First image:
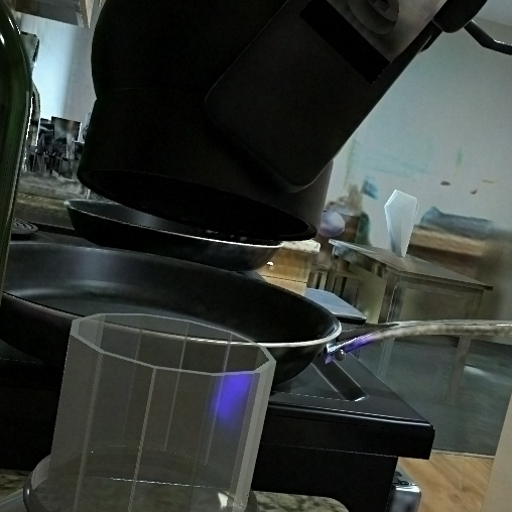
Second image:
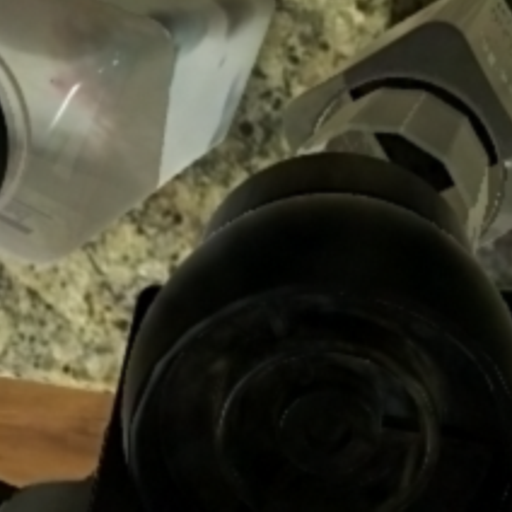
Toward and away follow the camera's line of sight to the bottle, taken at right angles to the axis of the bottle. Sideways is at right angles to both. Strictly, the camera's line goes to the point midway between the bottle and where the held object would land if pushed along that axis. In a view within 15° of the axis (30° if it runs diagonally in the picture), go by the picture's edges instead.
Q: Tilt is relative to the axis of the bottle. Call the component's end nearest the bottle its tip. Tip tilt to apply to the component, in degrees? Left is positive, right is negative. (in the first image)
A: -3°

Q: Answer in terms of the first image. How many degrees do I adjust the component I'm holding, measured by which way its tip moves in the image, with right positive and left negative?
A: 3°

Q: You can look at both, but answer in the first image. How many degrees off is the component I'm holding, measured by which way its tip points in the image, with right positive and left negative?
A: -3°

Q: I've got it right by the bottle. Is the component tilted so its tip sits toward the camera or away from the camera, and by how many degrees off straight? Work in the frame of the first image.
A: Tip toward the camera, 14°

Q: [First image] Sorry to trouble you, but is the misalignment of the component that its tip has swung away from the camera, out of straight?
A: No
